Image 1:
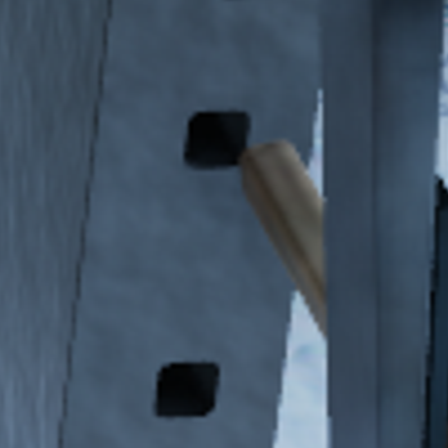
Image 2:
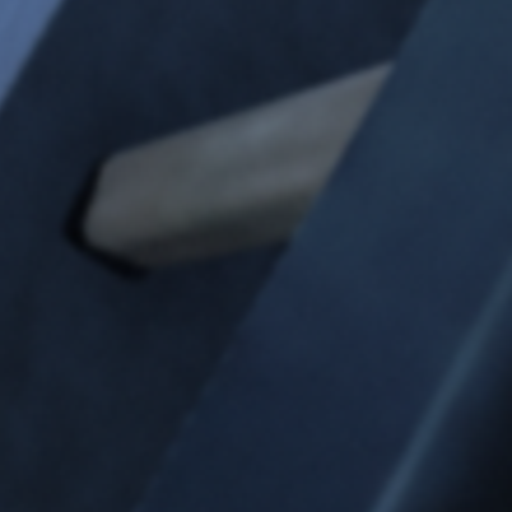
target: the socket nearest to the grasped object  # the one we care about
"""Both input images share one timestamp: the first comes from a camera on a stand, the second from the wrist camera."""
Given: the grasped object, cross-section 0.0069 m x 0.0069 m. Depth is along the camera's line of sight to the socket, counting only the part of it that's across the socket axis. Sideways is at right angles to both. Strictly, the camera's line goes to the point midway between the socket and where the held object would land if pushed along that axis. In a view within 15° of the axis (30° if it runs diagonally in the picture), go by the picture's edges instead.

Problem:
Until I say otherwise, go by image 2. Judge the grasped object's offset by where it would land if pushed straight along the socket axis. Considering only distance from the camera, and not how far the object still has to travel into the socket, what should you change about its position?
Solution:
Move it farther from the camera
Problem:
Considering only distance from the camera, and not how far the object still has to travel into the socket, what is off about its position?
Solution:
It is too close to the camera
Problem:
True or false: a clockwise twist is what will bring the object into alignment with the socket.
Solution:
True
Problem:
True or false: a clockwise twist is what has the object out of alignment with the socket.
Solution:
False
